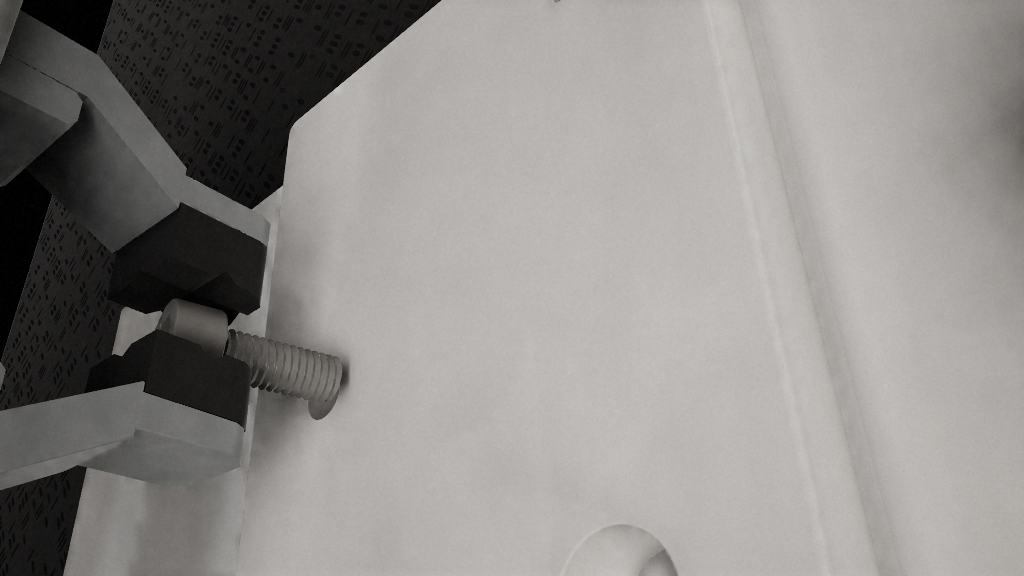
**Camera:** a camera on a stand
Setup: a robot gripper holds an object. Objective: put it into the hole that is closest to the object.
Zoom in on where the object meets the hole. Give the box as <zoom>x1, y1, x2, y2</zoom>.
<zoom>180, 250, 480, 550</zoom>
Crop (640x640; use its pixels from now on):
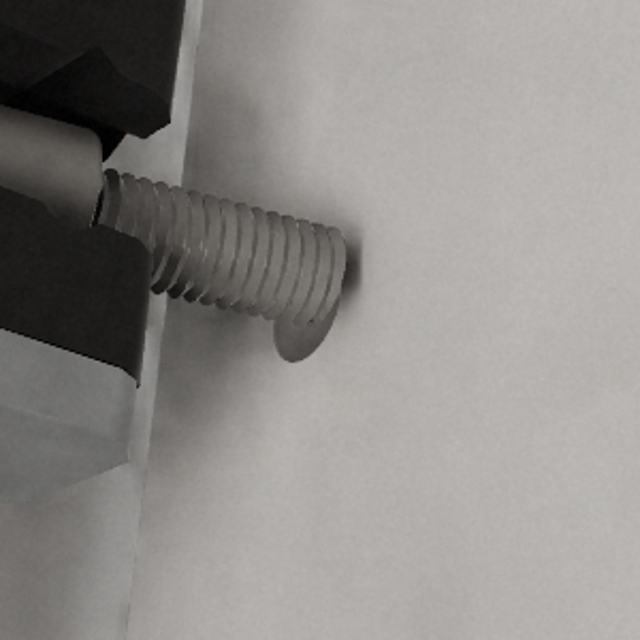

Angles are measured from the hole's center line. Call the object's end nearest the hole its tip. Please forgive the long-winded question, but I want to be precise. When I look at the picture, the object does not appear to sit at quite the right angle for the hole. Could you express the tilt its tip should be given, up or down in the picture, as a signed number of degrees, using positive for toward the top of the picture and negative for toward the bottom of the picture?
-5°

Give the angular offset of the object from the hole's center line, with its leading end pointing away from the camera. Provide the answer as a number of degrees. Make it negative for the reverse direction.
-9

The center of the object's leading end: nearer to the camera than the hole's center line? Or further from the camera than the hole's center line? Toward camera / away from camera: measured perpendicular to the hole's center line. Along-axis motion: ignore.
nearer

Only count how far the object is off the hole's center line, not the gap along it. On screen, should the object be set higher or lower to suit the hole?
lower

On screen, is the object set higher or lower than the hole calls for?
higher
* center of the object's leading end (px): (321, 278)
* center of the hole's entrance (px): (305, 306)
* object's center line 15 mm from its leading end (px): (138, 233)
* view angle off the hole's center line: 59°
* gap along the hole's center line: 2.2 mm
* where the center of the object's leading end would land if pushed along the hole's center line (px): (344, 285)
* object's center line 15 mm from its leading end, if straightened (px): (155, 221)
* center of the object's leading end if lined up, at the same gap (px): (283, 299)
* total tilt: 10°
